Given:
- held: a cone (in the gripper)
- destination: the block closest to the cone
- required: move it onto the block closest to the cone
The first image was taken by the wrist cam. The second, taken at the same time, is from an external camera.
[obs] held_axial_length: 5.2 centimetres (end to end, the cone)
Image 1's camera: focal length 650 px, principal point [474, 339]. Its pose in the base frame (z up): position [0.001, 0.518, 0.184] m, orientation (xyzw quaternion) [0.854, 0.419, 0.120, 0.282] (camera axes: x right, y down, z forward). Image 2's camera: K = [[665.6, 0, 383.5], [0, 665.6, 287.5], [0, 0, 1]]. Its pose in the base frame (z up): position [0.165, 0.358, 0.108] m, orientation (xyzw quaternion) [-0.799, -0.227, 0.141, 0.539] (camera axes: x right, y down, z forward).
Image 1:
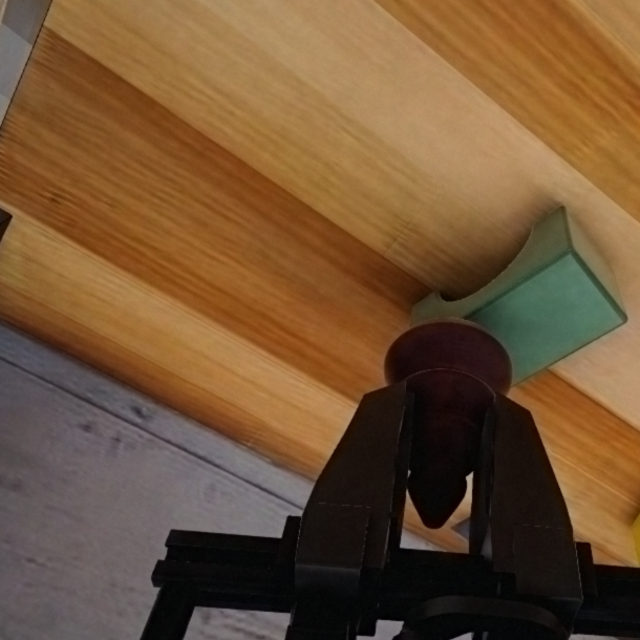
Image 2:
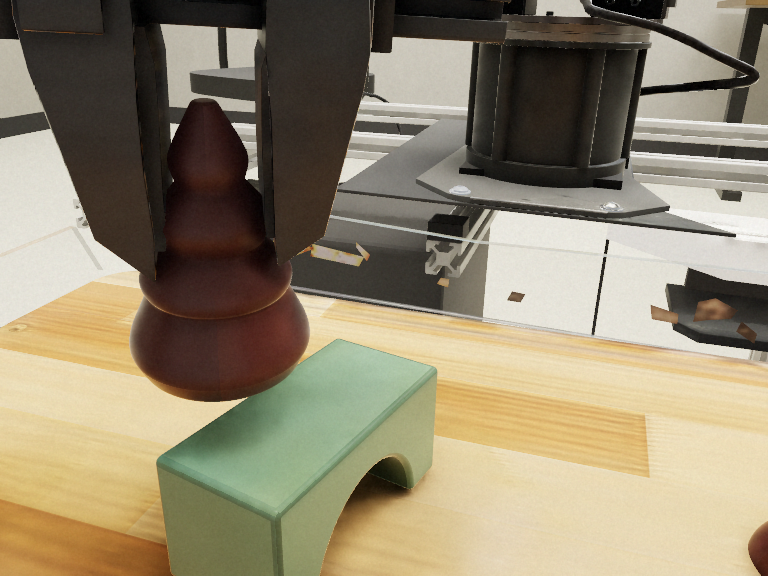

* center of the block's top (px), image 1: [512, 340]
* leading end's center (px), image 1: [450, 356]
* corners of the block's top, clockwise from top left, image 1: [400, 358], [572, 247], [631, 322], [463, 418]
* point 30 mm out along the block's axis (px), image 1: [514, 410]
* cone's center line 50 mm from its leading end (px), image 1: [433, 518]
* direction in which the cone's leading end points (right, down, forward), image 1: [0.04, -0.68, 0.73]
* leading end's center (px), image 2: [224, 359]
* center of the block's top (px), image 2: [313, 405]
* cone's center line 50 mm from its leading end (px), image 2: [204, 109]
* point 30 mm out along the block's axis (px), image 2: [310, 274]
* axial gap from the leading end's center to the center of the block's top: 12.5 mm
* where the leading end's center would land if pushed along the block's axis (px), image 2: [228, 412]
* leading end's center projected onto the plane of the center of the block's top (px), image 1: [452, 330]
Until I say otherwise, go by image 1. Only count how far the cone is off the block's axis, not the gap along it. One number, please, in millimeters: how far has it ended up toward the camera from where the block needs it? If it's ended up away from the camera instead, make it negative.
+3.0 mm
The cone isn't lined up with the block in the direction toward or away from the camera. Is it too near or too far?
Too near
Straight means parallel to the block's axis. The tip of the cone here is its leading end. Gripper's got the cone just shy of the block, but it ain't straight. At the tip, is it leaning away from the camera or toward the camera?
Toward
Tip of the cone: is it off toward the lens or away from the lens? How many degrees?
Toward the lens, 7.1°
